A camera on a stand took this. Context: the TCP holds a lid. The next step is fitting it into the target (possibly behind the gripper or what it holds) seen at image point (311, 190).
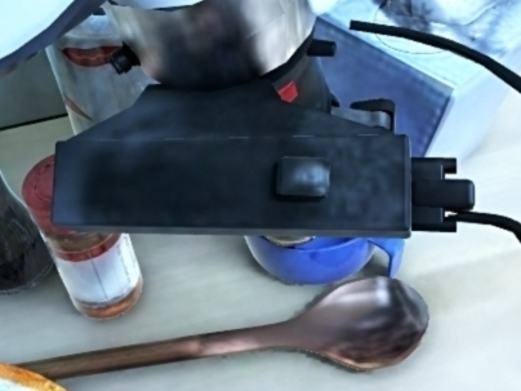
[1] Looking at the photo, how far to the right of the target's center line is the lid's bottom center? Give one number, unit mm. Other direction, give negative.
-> -12.2
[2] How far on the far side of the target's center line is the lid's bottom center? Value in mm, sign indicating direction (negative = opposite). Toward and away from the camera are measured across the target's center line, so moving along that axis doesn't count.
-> -33.8
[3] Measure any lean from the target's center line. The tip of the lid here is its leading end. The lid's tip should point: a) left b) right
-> a
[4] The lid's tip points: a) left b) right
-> b
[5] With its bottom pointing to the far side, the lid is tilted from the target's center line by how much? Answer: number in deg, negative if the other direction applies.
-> 11
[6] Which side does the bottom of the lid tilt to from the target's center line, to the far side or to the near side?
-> far side
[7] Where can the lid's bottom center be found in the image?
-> (294, 213)
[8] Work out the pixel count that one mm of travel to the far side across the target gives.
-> 1.0
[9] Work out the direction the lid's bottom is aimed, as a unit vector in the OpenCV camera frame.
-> [0.27, 0.50, 0.82]
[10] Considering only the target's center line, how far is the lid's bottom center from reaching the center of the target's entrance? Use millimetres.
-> 14.4 mm
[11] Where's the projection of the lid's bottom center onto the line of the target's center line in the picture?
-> (311, 176)
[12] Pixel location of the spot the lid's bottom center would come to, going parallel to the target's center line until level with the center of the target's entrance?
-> (294, 227)
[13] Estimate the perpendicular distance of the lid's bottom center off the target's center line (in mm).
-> 35.9 mm
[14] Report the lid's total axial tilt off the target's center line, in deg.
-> 14°
